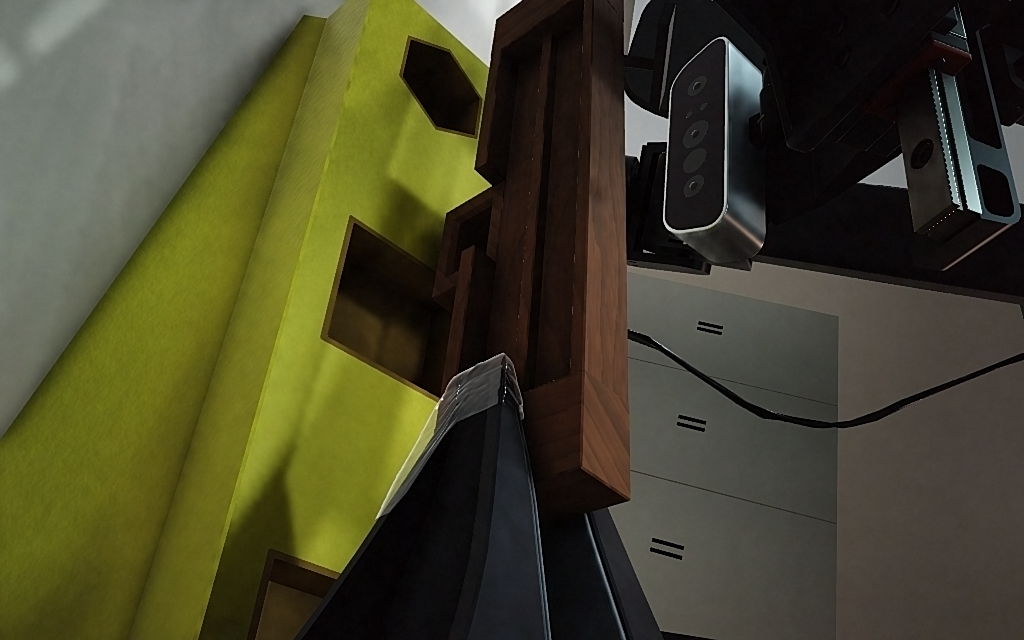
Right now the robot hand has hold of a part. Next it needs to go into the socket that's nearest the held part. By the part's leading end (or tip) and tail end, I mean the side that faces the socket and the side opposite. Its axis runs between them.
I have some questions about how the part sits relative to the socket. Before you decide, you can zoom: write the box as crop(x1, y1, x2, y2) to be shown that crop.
crop(170, 30, 660, 520)
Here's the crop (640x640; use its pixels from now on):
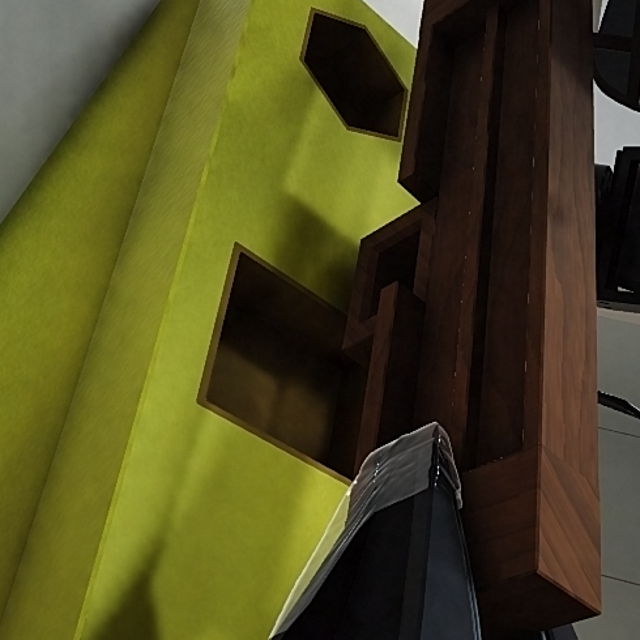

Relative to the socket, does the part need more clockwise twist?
No.

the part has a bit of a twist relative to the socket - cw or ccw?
cw

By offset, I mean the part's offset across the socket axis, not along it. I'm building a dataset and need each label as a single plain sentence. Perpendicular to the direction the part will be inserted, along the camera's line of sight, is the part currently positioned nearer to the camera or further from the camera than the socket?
It is positioned further from the camera.

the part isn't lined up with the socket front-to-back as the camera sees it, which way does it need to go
forward, toward the camera

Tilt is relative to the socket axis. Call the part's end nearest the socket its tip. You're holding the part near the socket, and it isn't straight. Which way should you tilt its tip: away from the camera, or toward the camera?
away

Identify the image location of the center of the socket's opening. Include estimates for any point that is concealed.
(304, 370)

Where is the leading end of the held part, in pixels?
(408, 338)

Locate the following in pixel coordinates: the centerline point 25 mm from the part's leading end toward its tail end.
(511, 286)

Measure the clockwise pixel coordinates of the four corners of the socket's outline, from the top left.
(240, 250), (385, 346), (366, 488), (205, 399)

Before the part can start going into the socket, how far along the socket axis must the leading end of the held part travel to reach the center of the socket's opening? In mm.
3.4 mm

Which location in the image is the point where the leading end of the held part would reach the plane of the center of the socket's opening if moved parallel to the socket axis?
(396, 345)

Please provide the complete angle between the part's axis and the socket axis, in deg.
3
